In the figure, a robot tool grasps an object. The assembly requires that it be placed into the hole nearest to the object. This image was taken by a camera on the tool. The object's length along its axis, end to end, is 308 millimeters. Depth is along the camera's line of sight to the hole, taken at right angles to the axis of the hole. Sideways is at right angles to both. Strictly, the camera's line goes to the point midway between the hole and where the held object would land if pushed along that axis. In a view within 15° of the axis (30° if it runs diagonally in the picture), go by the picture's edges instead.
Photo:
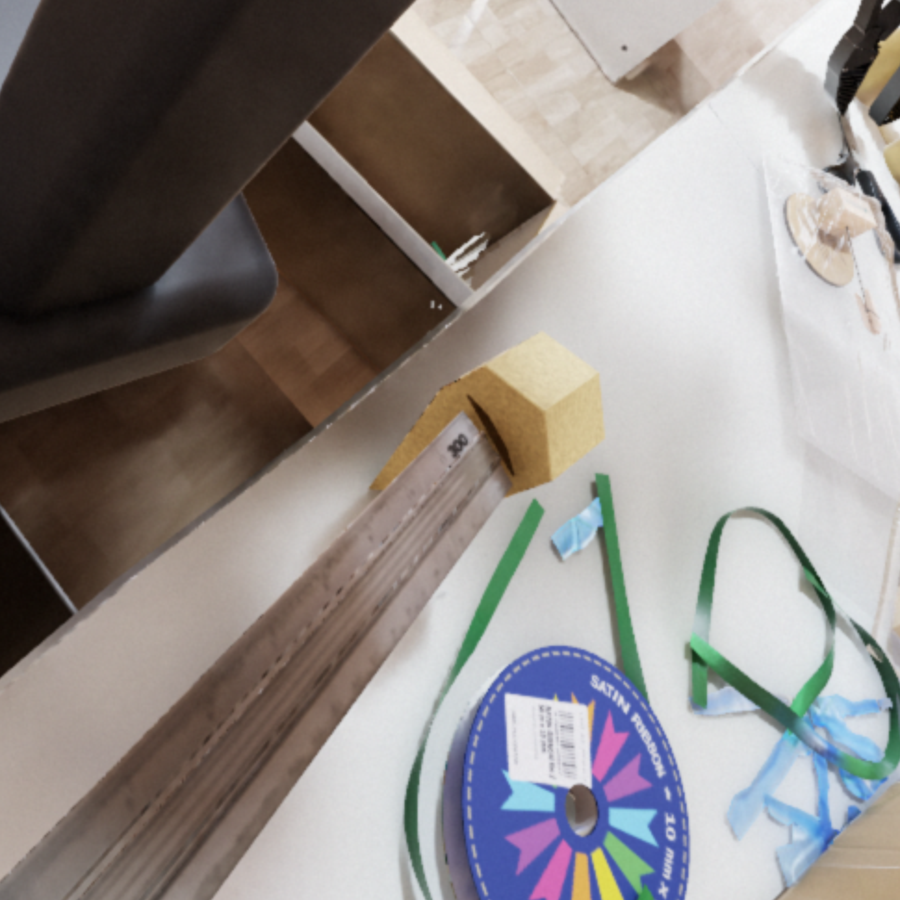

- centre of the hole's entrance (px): (493, 433)
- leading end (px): (489, 446)
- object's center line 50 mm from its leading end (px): (433, 513)
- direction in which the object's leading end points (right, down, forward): [0.46, -0.25, 0.85]
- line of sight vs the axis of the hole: 45.9 degrees
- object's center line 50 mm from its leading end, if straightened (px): (396, 512)
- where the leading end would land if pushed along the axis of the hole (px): (497, 441)

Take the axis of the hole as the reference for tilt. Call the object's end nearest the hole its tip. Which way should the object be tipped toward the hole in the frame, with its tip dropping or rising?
dropping

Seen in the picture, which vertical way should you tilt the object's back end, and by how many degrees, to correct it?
Up, 7.7°

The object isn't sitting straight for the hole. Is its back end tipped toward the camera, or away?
Toward
